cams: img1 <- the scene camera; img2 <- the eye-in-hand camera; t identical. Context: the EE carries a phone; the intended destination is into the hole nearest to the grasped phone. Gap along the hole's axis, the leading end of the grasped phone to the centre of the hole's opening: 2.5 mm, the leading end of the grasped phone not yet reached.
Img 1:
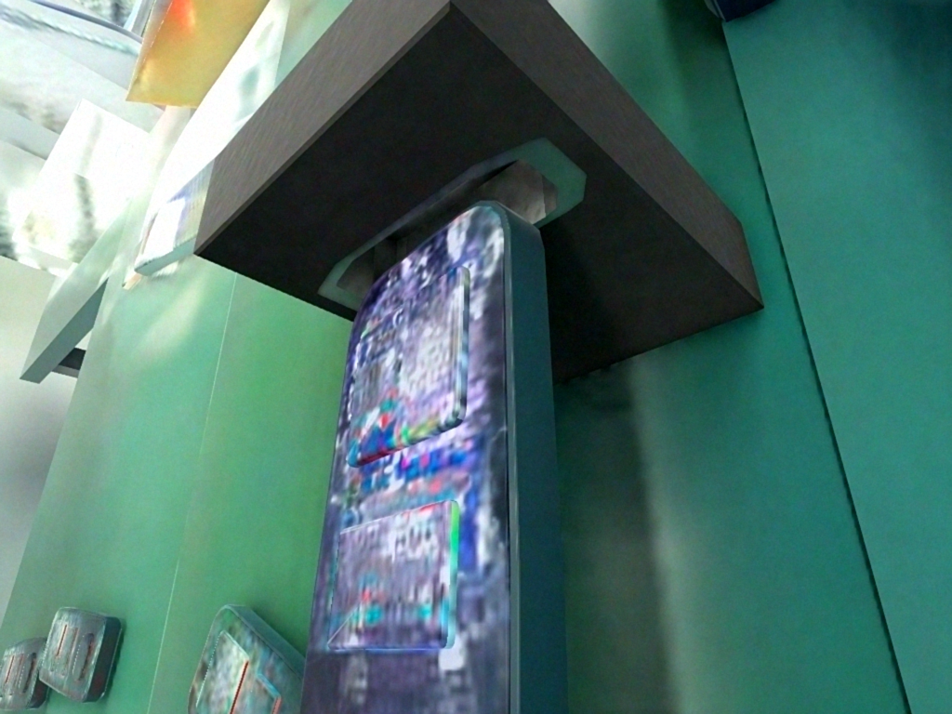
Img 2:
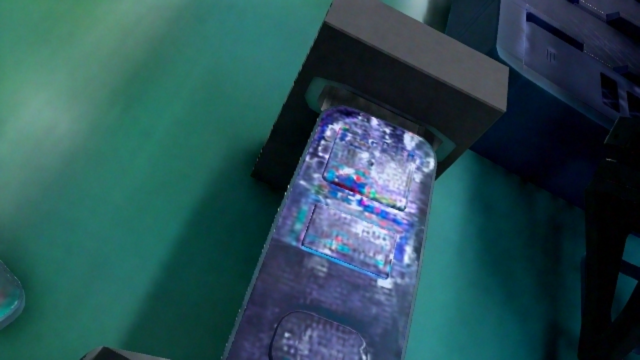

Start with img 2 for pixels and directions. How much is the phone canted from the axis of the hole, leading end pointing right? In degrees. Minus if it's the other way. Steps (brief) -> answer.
Leading end at [380, 127]
50 mm back along its center line: [350, 230]
If it were straight, that would be at [351, 233]
The difference has a component of 1.6 px left
At about 3.1 px/mm, that's 1.6 / 3.1 = 0.5 mm
Its back end leans asin(0.5 / 50) = 1° that way, so its leading end points right
=> 1

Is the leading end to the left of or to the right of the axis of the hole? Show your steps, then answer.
Leading end at [380, 127], hole at [379, 122]
Gap along the axis ≈ 2.5 mm
Pushed straight in, it lands at [381, 122]
Its miss has a component of 2.2 px right
Scale that way ≈ 2.61 px/mm
Offset = 2.2 / 2.61 = 0.8 mm
=> Right

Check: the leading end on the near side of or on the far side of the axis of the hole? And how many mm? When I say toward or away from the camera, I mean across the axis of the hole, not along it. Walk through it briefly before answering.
Img 2: leading end at [380, 127], hole at [379, 122]
Img 1: leading end at [438, 252], hole at [437, 244]
Let g be the gap along the axis, d the offset away from img 2's camera, and s the offset to the right in img 2
s ≈ 0.9 mm
In img 2 it looks 1.6 mm out along the axis: 0.71 g + 0.71 d = 1.6
In img 1 it looks 0.2 mm across the axis (right is positive): 0.89 d + 0.46 s = 0.2
Solving: g = 2.5 mm, d = -0.2 mm
=> Near side, 0.2 mm
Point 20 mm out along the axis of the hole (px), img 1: [436, 338]
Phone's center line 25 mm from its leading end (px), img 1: [431, 374]
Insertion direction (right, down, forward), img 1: [-0.02, -0.89, 0.45]
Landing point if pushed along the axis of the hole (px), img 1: [438, 241]

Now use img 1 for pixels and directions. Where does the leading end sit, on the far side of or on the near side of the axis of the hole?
Near side

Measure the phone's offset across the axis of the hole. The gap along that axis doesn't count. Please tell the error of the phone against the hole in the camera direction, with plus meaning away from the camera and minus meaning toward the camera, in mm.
-0.9 mm
